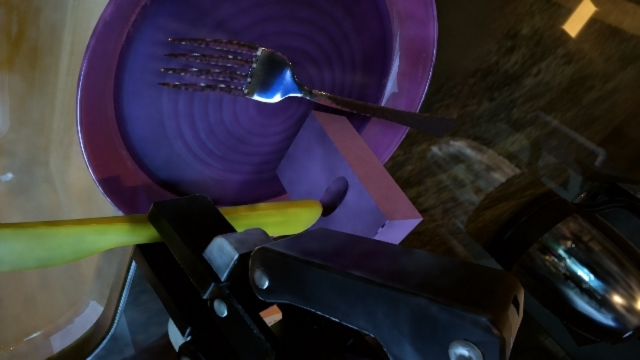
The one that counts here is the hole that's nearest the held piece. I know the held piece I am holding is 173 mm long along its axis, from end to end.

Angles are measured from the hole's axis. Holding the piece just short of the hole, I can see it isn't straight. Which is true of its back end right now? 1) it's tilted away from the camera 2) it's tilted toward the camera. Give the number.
2
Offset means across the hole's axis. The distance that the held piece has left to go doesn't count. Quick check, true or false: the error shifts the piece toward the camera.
False
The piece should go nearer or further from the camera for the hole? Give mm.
Nearer, 1.8 mm.
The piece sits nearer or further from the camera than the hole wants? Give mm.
Further, 1.8 mm.
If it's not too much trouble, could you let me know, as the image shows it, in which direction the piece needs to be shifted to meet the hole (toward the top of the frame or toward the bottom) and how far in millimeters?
Toward the top of the frame, 9.6 mm
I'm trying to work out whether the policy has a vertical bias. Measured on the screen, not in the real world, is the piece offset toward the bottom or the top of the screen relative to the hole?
Bottom
